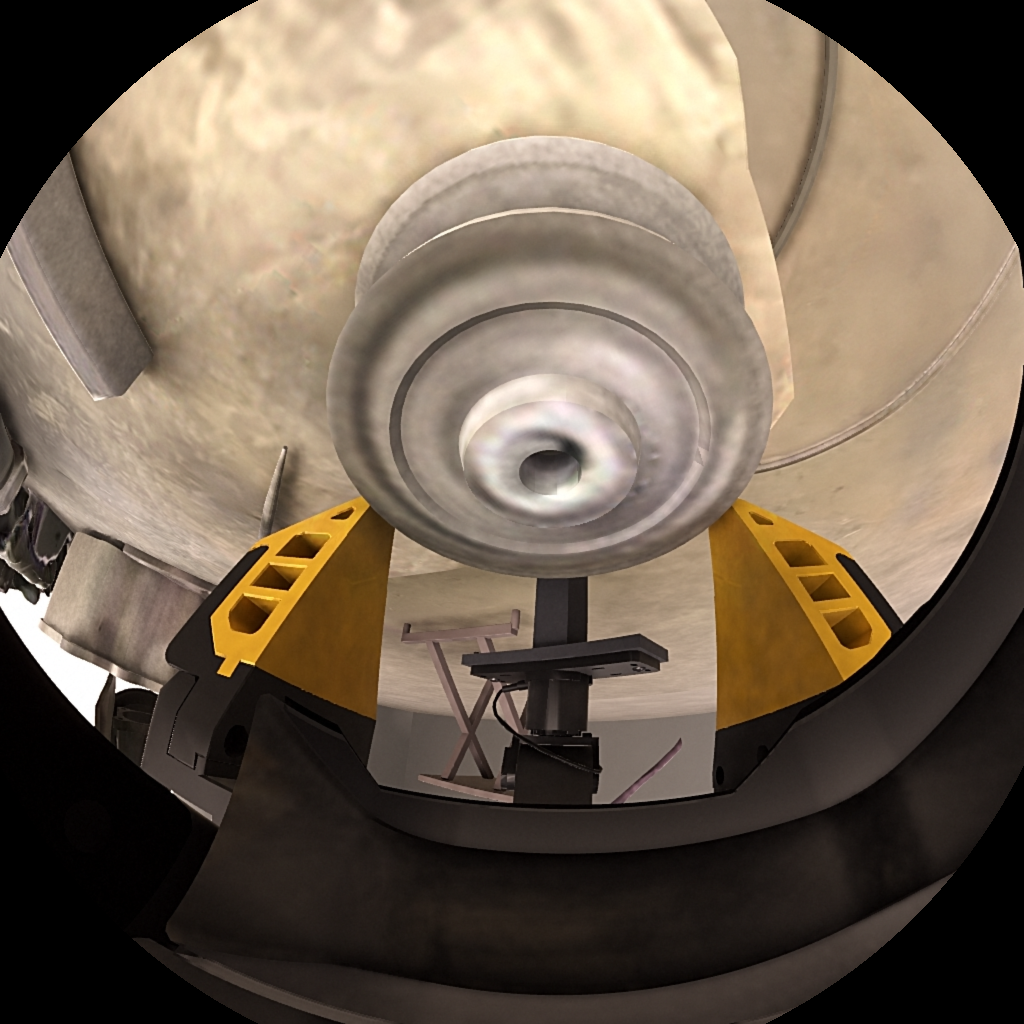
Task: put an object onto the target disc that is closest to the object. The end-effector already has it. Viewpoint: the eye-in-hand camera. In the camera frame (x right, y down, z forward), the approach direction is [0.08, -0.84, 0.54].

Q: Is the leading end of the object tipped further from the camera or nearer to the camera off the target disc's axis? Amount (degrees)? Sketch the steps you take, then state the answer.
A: If it were straight, the object would be seen about 46° from end-on
It's seen about 38° from end-on
Its rear end leans 46 - 38 = 8° nearer to the camera, so its leading end points further from the camera
Answer: 8° further
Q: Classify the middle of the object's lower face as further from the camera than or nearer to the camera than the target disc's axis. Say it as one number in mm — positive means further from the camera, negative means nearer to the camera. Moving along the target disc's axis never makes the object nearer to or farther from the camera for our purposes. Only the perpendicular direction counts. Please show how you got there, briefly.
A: Leading end at [550, 434], target disc at [549, 347]
Gap along the axis ≈ 19.8 mm
Pushed straight on, it lands at [551, 380]
Its miss has a component of 32.4 px further from the camera
Scale that way ≈ 3.18 px/mm
Offset = 32.4 / 3.18 = 10.2 mm
Answer: 10.2
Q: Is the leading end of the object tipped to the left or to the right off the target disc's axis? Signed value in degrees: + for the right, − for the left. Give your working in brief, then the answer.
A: Leading end at [550, 434]
10 mm back along its center line: [550, 463]
If it were straight, that would be at [549, 468]
The difference has a component of 1.0 px to the right
At about 4.81 px/mm, that's 1.0 / 4.81 = 0.2 mm
Its rear end leans asin(0.2 / 10) = 1° that way, so its leading end points to the left
Answer: -1
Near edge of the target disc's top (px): [548, 151]
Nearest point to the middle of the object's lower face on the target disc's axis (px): [547, 399]
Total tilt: 8°
